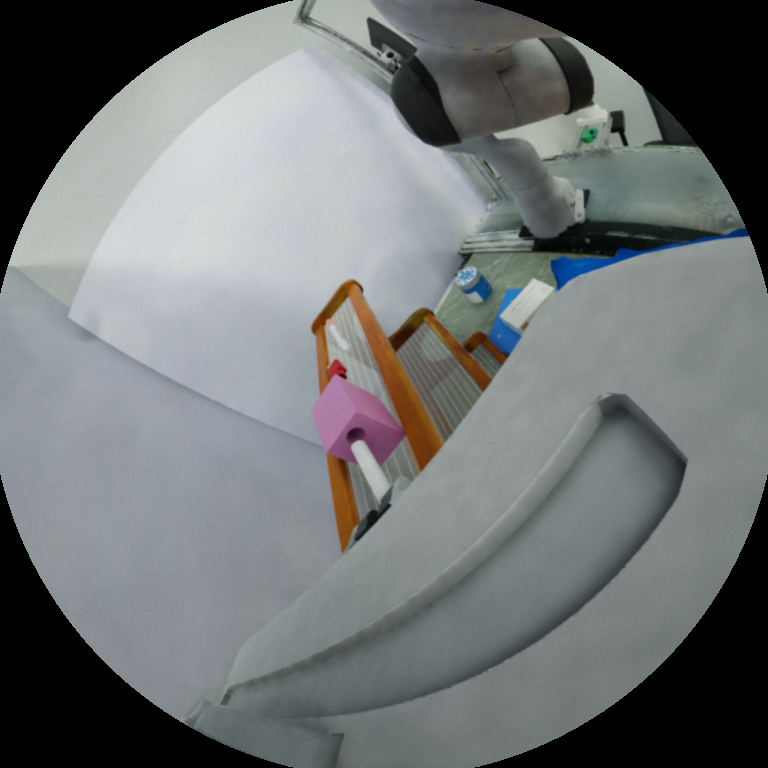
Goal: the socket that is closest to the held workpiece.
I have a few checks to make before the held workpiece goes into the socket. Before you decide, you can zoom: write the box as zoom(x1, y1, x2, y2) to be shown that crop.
zoom(320, 390, 420, 490)
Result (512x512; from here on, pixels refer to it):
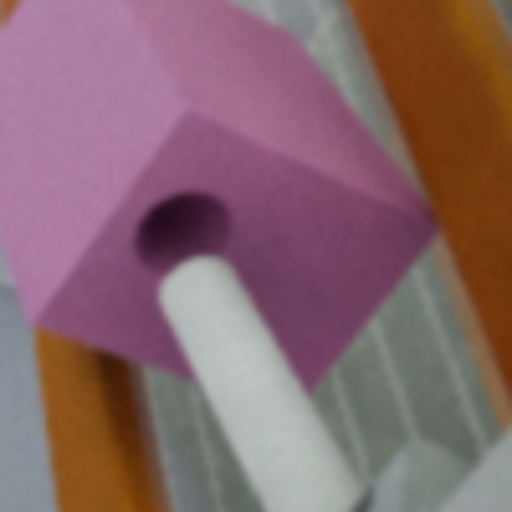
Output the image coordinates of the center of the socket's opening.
(183, 234)
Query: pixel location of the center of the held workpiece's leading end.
(197, 289)
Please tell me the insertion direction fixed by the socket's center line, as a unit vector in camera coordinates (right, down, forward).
[-0.38, -0.42, 0.82]
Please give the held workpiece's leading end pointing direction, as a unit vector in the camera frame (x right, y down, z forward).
[-0.39, -0.42, 0.82]
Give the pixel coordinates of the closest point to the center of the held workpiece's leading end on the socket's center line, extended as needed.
(201, 267)
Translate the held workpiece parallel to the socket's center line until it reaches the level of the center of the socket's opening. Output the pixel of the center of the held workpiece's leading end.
(180, 255)
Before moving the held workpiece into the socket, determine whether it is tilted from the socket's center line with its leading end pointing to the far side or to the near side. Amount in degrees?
0°
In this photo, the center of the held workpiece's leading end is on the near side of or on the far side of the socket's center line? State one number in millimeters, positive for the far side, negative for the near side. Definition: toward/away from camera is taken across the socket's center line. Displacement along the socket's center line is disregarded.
+2.9
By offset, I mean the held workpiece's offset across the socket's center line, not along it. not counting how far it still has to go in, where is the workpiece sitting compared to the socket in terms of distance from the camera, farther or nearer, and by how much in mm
farther, 2.9 mm
